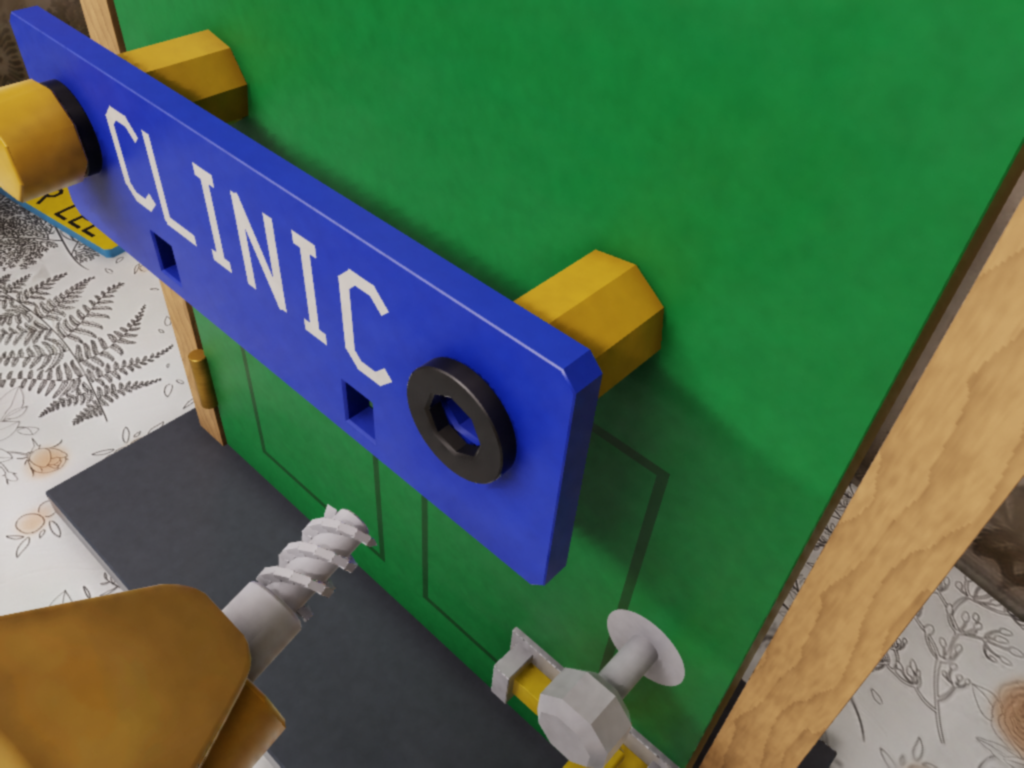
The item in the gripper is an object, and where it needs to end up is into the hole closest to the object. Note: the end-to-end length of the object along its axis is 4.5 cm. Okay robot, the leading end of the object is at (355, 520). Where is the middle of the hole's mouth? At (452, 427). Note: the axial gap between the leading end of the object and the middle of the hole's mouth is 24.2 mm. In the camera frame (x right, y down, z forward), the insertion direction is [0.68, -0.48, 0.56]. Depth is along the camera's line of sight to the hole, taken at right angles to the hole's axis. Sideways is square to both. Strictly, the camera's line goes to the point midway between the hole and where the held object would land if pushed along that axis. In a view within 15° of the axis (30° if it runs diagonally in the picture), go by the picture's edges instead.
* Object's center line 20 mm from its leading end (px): (263, 618)
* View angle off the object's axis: 74 deg
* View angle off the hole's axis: 61 deg
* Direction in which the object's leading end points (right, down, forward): [0.59, -0.64, 0.50]
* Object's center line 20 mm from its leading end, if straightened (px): (248, 599)
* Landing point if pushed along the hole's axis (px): (463, 442)

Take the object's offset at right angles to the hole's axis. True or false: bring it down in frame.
False

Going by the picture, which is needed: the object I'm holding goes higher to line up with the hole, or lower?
higher
